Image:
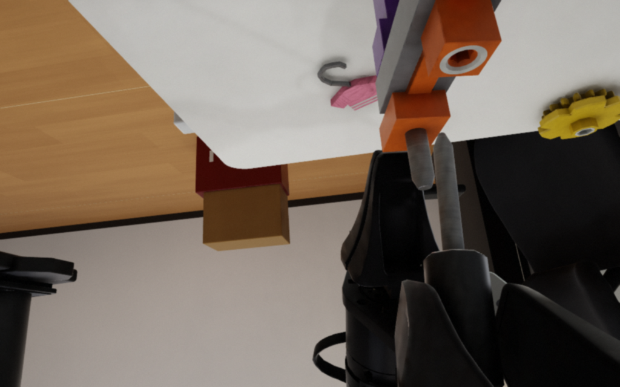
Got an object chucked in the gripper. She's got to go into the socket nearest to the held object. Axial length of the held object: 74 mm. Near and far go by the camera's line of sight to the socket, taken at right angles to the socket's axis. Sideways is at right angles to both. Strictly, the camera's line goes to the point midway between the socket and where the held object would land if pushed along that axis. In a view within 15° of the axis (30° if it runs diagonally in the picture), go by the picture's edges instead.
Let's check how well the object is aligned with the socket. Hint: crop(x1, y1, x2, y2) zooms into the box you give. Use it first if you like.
crop(310, 10, 560, 260)
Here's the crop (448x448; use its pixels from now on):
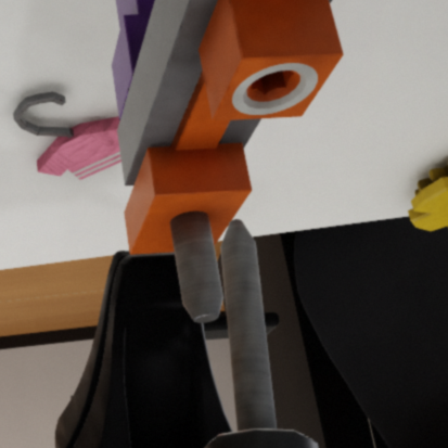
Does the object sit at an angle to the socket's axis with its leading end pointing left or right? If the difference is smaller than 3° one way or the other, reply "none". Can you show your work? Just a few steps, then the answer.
Leading end at [235, 221]
30 mm back along its center line: [251, 380]
If it were straight, that would be at [267, 382]
The difference has a component of 13.5 px left
At about 6.38 px/mm, that's 13.5 / 6.38 = 2.1 mm
Its back end leans asin(2.1 / 30) = 4° that way, so its leading end points right
So: Right
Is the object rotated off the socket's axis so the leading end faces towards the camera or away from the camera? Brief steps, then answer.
If it were straight, the object would be seen about 65° from end-on
It's seen about 60° from end-on
Its back end leans 65 - 60 = 5° towards the camera, so its leading end points away from the camera
So: Away
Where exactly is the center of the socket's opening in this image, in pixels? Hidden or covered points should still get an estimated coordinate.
[274, 90]
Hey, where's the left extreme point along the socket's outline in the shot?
[245, 98]
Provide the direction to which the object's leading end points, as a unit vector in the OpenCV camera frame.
[0.03, -0.93, 0.38]
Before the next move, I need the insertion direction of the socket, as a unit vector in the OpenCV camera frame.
[-0.07, -0.94, 0.32]
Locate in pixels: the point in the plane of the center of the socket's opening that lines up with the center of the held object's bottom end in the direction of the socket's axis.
[214, 110]
